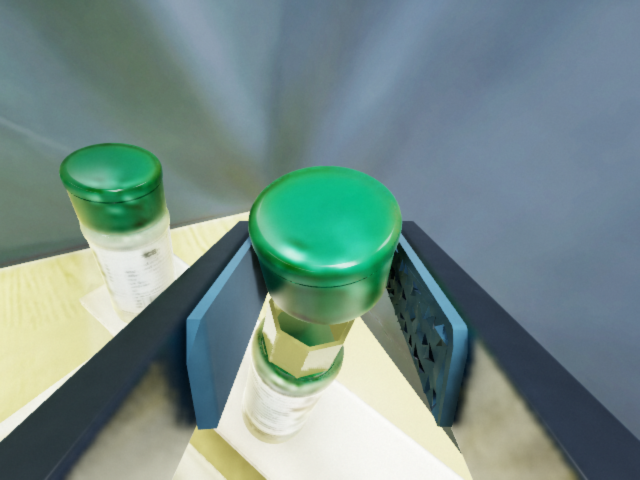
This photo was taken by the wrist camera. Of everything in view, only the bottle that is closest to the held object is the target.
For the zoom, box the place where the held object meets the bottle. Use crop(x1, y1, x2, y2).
crop(230, 150, 470, 390)
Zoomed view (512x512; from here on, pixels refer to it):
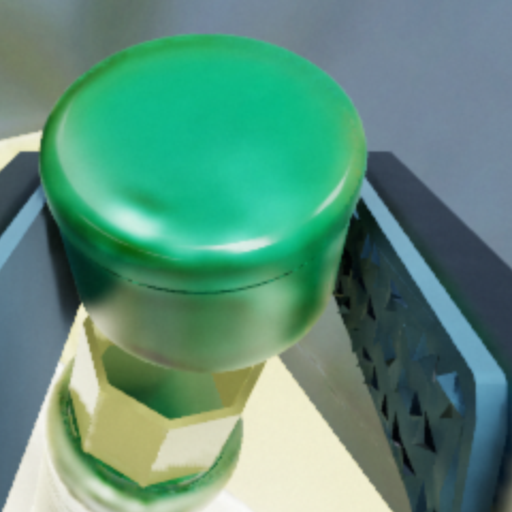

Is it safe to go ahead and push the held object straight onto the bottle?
Not yet. Tilt the held object's tail end 13 degrees right and 9 degrees farther from the camera, pivoting on its lower end. Then guide it straight on.
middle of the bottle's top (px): [177, 340]
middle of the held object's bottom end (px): [204, 253]
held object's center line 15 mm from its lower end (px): [202, 177]
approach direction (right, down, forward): [-0.22, 0.69, 0.69]
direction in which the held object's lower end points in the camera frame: [0.03, 0.65, 0.76]
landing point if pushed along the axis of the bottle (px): [173, 337]
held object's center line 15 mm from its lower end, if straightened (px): [234, 172]
